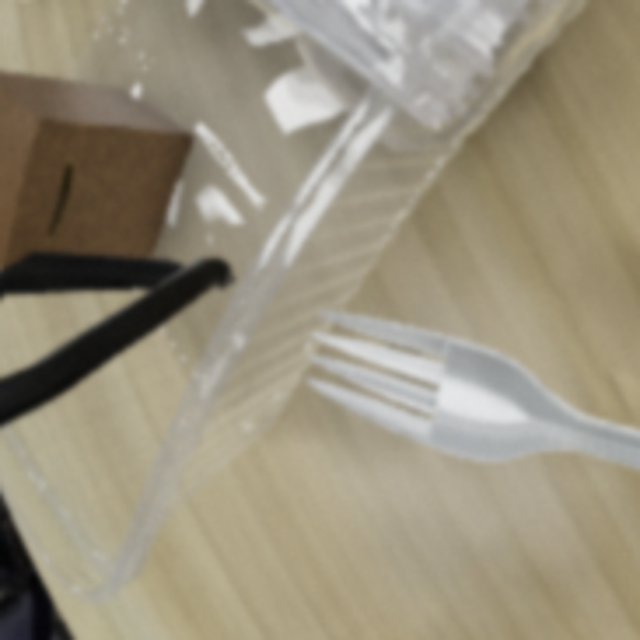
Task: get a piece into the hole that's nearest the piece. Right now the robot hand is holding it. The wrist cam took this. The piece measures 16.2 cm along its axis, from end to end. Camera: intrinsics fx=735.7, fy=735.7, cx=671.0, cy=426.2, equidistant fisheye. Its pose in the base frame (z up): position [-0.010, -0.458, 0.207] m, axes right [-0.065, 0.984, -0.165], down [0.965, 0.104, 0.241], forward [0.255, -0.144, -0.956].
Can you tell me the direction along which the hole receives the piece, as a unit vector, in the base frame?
[-0.46, -0.89, 0.00]

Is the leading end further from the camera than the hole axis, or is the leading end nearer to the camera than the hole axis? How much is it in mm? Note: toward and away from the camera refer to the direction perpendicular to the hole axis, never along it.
nearer, 13.5 mm

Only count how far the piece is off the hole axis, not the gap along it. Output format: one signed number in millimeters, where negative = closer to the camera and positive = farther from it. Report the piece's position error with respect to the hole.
-13.5

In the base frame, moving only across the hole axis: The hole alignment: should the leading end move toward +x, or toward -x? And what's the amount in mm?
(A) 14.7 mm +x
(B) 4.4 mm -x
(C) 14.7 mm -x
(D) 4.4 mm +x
A

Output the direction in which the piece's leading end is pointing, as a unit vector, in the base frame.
[-0.23, -0.97, 0.08]

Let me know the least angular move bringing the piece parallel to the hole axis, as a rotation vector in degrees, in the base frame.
[4, -2, -14]

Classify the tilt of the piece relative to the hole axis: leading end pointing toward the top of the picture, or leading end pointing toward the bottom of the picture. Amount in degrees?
down, 14°

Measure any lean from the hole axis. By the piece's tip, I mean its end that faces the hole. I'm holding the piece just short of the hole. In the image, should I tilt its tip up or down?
Up
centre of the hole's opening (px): (62, 201)
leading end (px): (310, 345)
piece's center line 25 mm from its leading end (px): (398, 375)
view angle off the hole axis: 40°
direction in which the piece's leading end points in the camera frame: [-0.95, -0.31, 0.00]
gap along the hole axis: 123.8 mm
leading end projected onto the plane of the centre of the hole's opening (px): (60, 154)
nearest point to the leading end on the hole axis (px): (304, 396)
